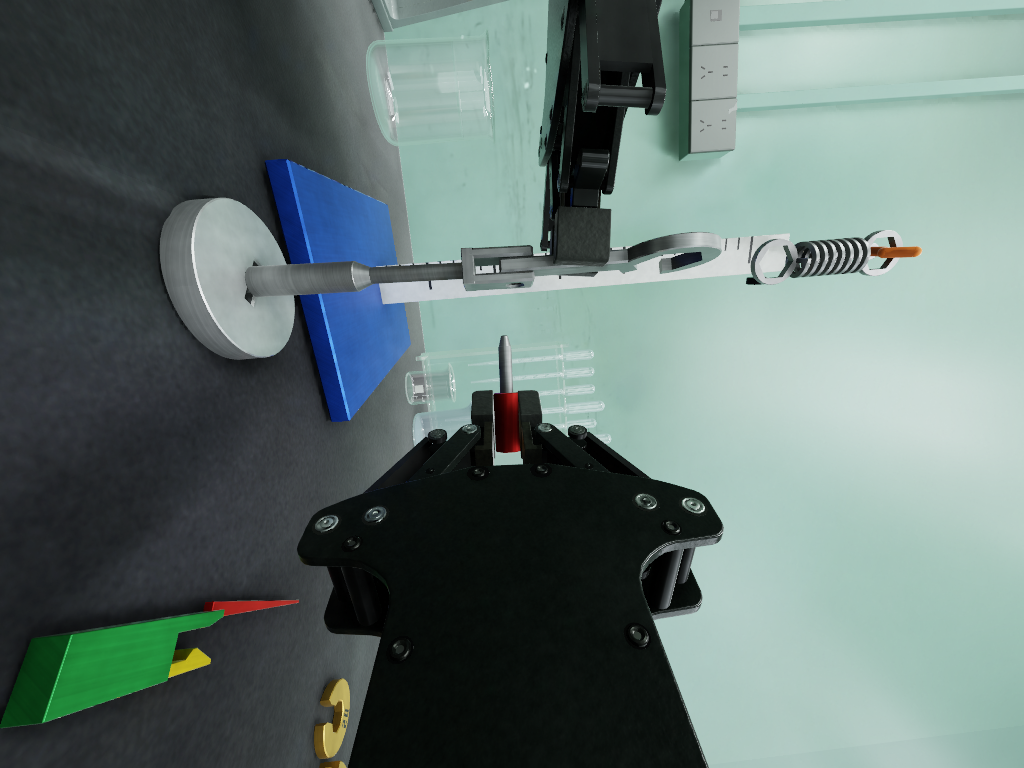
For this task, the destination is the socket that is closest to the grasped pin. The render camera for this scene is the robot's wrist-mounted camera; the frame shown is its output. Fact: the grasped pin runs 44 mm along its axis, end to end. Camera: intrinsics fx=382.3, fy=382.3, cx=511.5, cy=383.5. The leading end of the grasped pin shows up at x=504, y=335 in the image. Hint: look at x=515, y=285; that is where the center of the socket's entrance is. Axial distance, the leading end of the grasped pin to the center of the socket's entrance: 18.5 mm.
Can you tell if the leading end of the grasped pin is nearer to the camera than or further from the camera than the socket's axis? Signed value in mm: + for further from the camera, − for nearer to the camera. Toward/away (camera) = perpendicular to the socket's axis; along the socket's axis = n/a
1
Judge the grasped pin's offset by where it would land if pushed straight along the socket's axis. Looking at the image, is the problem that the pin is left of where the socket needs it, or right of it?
It's left of it.
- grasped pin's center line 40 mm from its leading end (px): x=508, y=440
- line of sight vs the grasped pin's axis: 83°
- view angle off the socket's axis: 76°
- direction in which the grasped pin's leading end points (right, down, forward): [-0.04, -1.00, 0.00]
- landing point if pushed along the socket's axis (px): x=501, y=286
